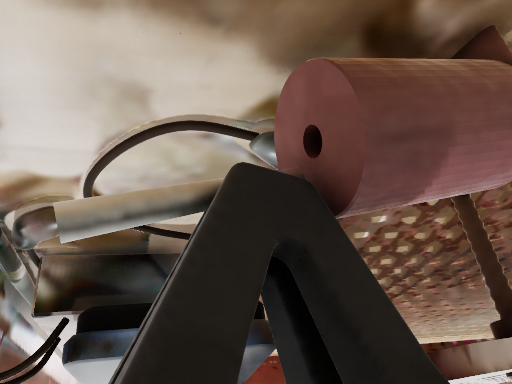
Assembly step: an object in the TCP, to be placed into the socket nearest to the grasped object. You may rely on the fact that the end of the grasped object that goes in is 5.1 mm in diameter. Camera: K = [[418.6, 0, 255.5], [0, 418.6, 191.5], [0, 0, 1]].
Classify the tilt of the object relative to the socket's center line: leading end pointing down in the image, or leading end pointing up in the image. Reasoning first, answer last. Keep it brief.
Leading end at (298, 178)
30 mm back along its center line: (127, 210)
If it were straight, that would be at (126, 201)
The difference has a component of 8.4 px down in the image
At about 6.72 px/mm, that's 8.4 / 6.72 = 1.2 mm
Its back end leans asin(1.2 / 30) = 2° that way, so its leading end points up in the image
=> Up
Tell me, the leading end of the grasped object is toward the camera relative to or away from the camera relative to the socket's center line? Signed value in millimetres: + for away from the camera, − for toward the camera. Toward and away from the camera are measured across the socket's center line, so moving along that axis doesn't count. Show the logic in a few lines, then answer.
Leading end at (298, 178), socket at (312, 141)
Gap along the axis ≈ 2.1 mm
Pushed straight in, it lands at (308, 177)
Its miss has a component of 7.9 px away from the camera
Scale that way ≈ 3.11 px/mm
Offset = 7.9 / 3.11 = 2.5 mm
=> 2.5
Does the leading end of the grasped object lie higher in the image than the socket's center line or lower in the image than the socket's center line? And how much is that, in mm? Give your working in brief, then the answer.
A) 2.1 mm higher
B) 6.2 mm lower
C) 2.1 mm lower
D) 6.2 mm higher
Leading end at (298, 178), socket at (312, 141)
Gap along the axis ≈ 2.1 mm
Pushed straight in, it lands at (308, 177)
Its miss has a component of 35.1 px down in the image
Scale that way ≈ 5.62 px/mm
Offset = 35.1 / 5.62 = 6.2 mm
=> B
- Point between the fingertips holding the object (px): (263, 186)
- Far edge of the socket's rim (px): (303, 143)
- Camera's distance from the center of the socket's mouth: 7.4 cm
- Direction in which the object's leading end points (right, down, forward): [0.89, -0.17, 0.43]
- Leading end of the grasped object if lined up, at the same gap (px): (302, 142)
